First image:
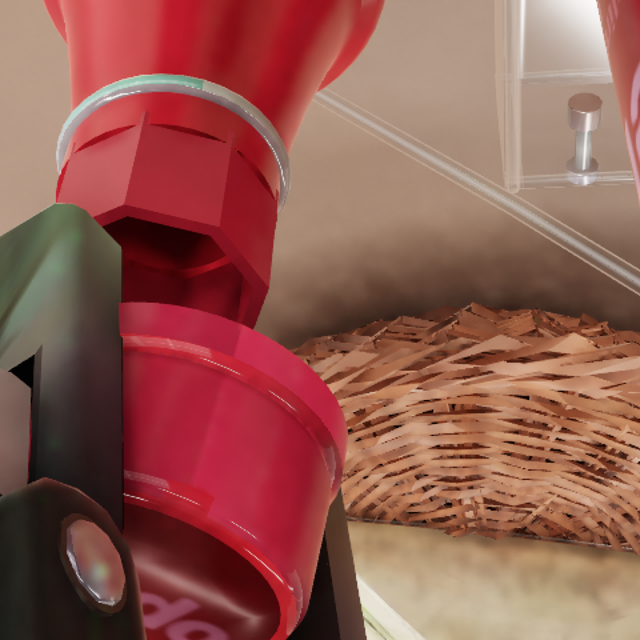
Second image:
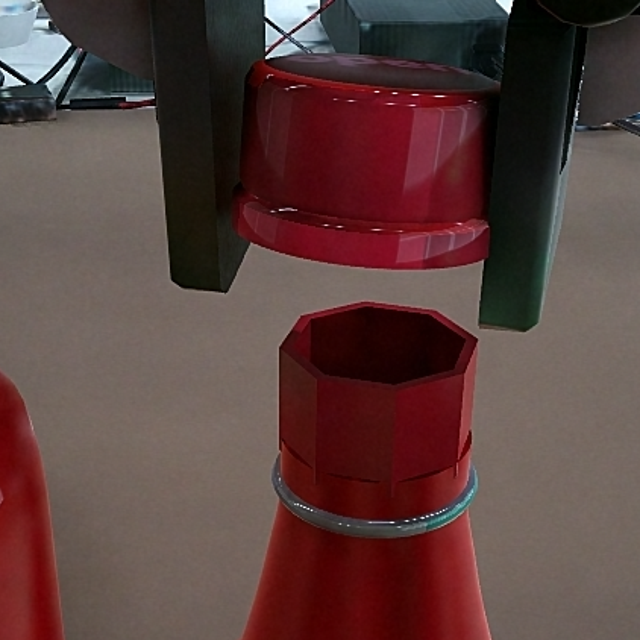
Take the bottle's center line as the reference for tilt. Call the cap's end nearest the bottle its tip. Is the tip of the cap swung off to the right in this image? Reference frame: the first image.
Yes.
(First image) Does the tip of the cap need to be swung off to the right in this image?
No.
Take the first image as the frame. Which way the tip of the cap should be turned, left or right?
It should be turned to the left.
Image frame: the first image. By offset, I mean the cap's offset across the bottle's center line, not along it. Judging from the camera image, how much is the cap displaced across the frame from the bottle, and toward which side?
5.4 mm toward the right
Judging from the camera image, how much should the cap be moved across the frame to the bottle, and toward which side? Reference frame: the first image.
5.4 mm toward the left
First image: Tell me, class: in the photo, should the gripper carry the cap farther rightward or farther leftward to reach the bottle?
It should carry it farther leftward.
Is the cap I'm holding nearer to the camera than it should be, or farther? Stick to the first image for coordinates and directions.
It's nearer than it should be.
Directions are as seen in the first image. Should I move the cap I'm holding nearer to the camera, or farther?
I should move it farther.
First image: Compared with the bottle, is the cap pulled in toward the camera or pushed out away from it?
Pulled in
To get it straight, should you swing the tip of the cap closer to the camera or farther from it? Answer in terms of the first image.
farther
